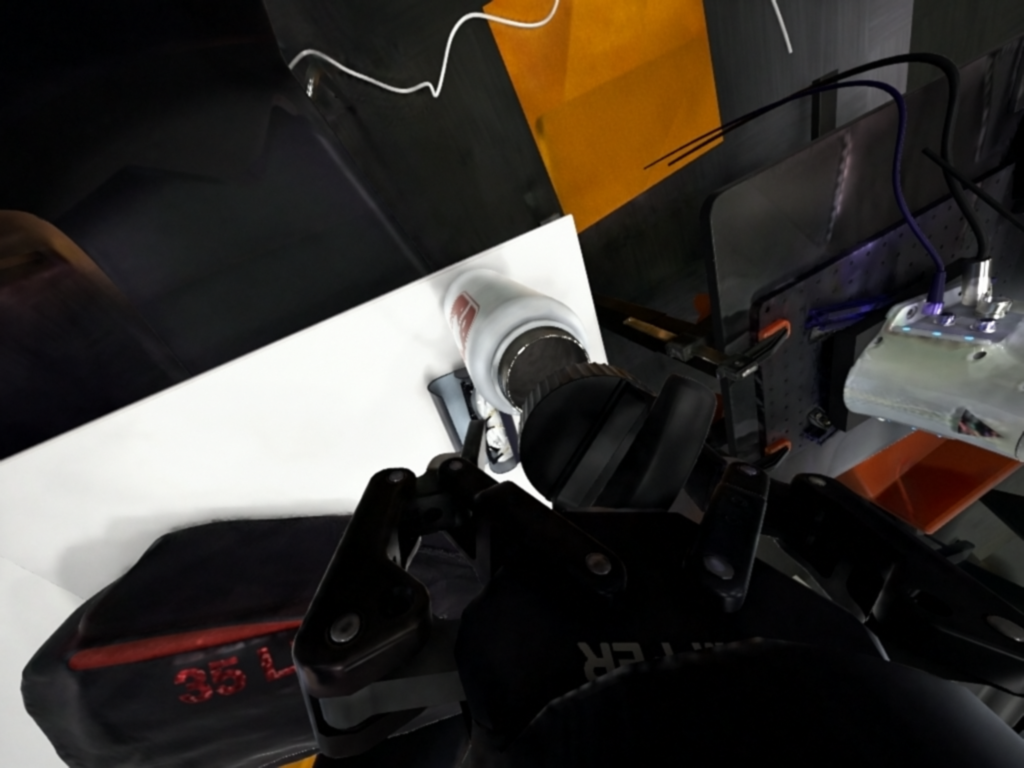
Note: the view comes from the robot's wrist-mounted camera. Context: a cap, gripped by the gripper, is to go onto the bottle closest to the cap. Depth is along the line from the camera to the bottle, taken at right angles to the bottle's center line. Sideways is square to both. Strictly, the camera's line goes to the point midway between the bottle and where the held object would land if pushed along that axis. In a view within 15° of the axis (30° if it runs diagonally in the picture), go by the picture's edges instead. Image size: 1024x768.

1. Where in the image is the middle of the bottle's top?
[550, 379]

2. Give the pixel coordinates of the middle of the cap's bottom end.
[585, 426]

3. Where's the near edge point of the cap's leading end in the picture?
[543, 377]

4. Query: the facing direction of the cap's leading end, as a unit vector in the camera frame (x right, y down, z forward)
[0.00, -0.32, 0.95]

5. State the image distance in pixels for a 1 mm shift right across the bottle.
1.6

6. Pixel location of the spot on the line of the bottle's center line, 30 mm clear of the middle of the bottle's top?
[570, 400]

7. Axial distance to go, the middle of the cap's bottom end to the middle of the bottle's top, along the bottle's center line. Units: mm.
48 mm

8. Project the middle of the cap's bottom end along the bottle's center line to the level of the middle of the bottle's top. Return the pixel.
[550, 387]

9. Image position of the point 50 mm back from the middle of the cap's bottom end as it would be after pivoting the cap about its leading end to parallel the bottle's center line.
[646, 494]

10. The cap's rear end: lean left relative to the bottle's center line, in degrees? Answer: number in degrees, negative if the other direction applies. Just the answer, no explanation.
8

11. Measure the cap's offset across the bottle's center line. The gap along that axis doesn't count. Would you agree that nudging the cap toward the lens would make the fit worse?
No

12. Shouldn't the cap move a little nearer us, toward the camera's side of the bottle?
Yes

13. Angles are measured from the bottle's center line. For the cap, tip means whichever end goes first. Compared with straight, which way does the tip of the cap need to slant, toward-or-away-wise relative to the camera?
Toward the camera

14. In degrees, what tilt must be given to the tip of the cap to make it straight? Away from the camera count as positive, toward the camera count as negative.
-15°
